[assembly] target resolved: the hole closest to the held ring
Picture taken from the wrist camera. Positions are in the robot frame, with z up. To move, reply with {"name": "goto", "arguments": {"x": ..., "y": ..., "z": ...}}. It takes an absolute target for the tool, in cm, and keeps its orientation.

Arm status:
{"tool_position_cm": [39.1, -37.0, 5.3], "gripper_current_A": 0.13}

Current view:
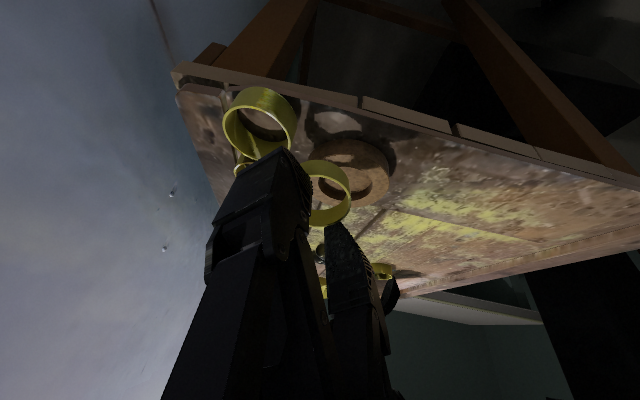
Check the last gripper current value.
0.13 A
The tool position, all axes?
[39.1, -37.0, 5.3]
